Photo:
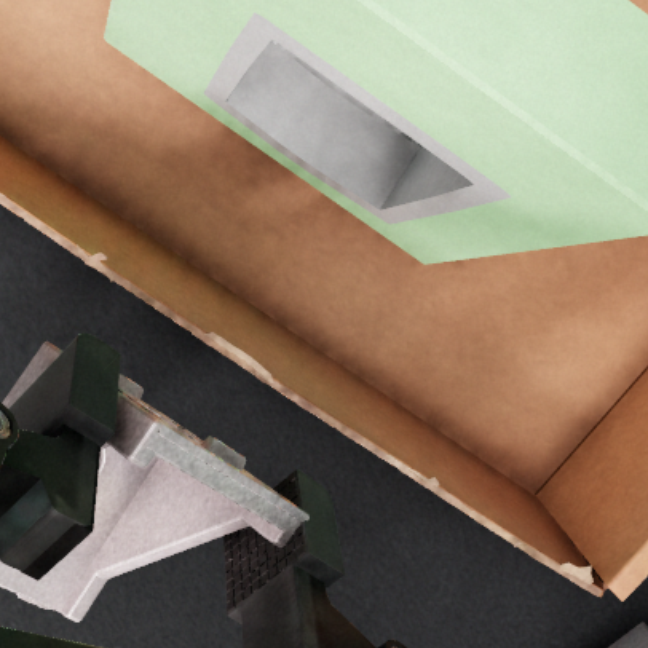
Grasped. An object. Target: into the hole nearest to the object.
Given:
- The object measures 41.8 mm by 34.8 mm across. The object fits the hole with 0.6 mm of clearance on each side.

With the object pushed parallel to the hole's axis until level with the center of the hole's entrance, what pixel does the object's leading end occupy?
(346, 147)

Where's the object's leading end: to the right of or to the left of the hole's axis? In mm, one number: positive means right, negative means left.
3

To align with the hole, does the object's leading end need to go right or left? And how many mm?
Left, 3 mm

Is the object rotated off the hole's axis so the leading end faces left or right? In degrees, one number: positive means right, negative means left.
0

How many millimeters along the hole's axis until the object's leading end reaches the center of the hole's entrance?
51 mm

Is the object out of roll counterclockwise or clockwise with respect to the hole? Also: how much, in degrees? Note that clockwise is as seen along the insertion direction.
Clockwise, 28°

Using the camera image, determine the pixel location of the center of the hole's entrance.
(333, 138)

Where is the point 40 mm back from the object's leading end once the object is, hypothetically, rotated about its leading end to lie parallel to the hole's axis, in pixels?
(33, 623)

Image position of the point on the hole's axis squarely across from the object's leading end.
(160, 400)

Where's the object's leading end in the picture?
(174, 409)

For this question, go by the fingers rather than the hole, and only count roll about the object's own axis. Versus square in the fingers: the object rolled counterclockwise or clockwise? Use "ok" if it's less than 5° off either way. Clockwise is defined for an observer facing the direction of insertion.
Clockwise

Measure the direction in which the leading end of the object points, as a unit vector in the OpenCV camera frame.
[0.54, -0.84, 0.07]

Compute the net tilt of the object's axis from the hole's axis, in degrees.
0°
